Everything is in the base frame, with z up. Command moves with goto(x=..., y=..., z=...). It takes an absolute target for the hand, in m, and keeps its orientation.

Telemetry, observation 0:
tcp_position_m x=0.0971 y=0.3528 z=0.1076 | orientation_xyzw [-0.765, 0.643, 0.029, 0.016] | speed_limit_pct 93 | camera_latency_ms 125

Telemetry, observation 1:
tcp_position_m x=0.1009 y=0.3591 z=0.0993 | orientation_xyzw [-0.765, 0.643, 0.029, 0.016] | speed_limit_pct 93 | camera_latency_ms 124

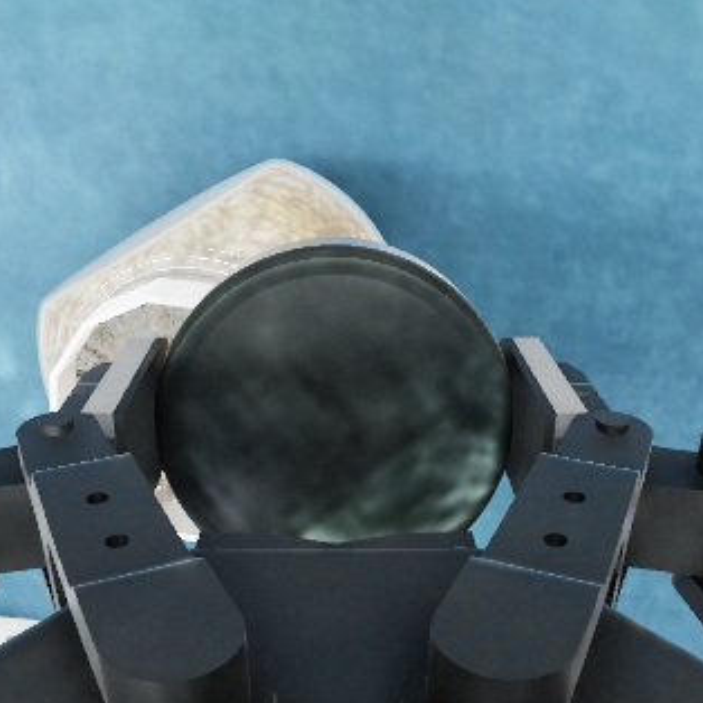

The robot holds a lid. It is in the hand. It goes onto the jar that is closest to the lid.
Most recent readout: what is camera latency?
124 ms
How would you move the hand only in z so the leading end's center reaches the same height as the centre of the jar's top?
goto(x=0.1009, y=0.3591, z=0.0931)
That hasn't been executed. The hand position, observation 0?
x=0.0971 y=0.3528 z=0.1076
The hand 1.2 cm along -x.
goto(x=0.0889, y=0.3591, z=0.0993)
